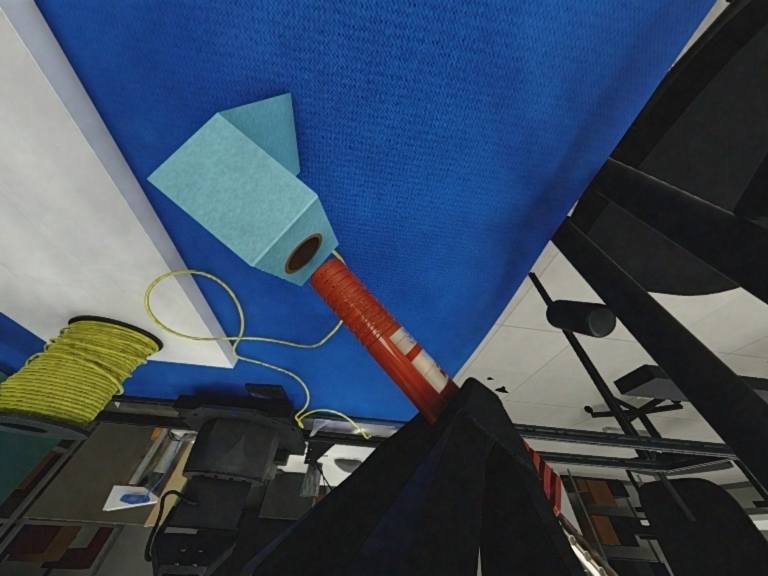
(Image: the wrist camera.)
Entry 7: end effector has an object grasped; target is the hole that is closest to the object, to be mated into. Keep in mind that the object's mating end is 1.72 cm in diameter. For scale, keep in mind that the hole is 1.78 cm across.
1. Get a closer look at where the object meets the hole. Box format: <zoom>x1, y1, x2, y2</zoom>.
<zoom>210, 180, 440, 410</zoom>
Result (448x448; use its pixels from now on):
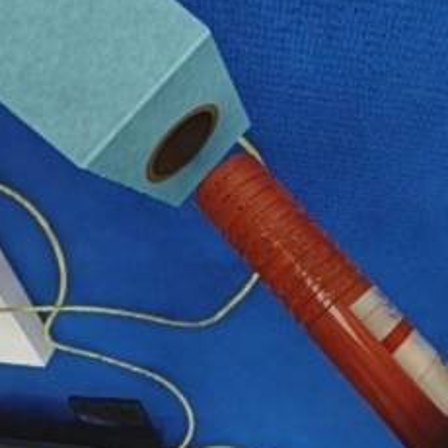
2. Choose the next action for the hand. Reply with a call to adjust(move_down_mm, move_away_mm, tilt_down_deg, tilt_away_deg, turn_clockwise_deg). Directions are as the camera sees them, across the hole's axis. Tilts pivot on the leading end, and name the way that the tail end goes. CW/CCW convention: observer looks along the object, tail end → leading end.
adjust(-0.1, -2.5, -8, 8, 0)
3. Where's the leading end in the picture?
(224, 178)
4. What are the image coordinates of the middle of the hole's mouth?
(184, 144)
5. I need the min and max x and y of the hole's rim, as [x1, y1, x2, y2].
[152, 111, 213, 176]
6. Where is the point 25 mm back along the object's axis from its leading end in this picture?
(299, 262)
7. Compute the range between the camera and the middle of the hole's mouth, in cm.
10.6 cm
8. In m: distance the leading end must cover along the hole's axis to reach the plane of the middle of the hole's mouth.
0.0108 m
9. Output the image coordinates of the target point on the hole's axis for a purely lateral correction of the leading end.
(222, 176)
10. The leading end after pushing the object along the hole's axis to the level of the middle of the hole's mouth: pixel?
(186, 147)
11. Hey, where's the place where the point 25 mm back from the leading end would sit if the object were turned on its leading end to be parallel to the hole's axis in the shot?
(311, 250)
